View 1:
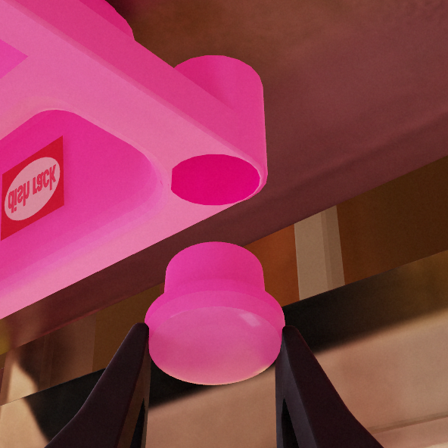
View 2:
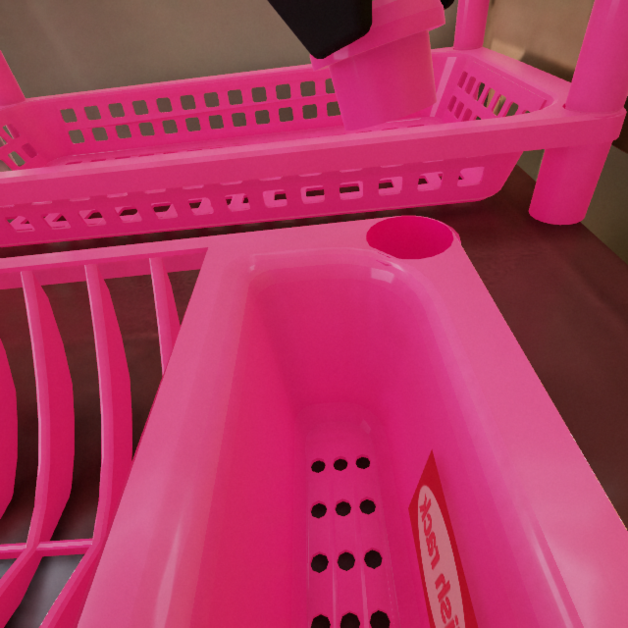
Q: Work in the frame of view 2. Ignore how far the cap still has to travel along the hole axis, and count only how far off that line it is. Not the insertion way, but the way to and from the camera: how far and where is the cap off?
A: 3.9 mm too far from the camera

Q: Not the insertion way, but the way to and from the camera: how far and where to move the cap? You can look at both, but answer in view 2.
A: 3.9 mm closer to the camera

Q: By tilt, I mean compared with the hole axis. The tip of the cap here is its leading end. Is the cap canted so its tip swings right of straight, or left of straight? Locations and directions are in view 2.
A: Right

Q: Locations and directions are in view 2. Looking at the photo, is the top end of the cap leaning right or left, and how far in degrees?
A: Left, 13°

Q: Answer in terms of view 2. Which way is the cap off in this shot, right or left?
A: It's off to the left.

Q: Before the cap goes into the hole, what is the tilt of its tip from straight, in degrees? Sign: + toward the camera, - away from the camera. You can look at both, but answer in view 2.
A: +9°
